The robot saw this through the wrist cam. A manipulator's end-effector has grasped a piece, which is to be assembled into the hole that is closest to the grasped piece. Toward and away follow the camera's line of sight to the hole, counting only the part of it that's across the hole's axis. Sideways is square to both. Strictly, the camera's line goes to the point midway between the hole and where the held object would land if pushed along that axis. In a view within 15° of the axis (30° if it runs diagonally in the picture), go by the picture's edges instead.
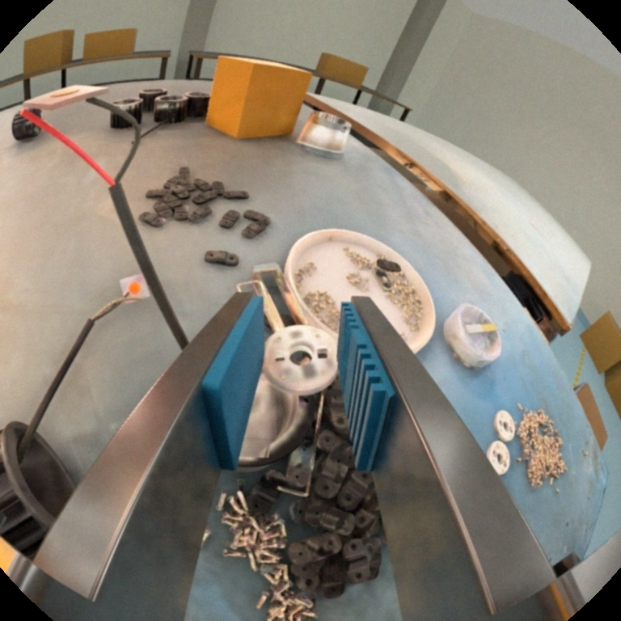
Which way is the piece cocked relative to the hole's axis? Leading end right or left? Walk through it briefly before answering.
Leading end at [300, 360]
10 mm back along its center line: [301, 342]
If it were straight, that would be at [309, 345]
The difference has a component of 9.2 px left
At about 3.36 px/mm, that's 9.2 / 3.36 = 2.7 mm
Its back end leans asin(2.7 / 10) = 16° that way, so its leading end points right
Answer: Right
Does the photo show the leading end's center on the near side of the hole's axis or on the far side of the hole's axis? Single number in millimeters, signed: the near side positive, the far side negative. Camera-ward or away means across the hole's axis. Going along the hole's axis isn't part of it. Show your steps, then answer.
Leading end at [300, 360], hole at [247, 395]
Gap along the axis ≈ 16.7 mm
Pushed straight in, it lands at [288, 379]
Its miss has a component of 33.2 px to the far side
Scale that way ≈ 2.48 px/mm
Offset = 33.2 / 2.48 = 13.4 mm
Answer: -13.4
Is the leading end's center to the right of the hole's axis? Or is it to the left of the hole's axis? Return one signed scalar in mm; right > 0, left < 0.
10.9
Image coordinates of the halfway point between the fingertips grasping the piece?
[301, 329]
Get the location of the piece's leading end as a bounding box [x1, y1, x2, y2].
[261, 329, 339, 395]
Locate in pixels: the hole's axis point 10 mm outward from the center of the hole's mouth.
[250, 385]
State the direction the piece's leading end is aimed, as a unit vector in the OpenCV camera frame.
[-0.04, 0.68, 0.74]
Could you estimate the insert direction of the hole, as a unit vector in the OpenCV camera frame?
[-0.30, 0.59, 0.75]
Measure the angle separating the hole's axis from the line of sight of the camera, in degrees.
20°
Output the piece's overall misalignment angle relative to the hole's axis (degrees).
16°
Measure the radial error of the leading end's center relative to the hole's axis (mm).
17.3 mm
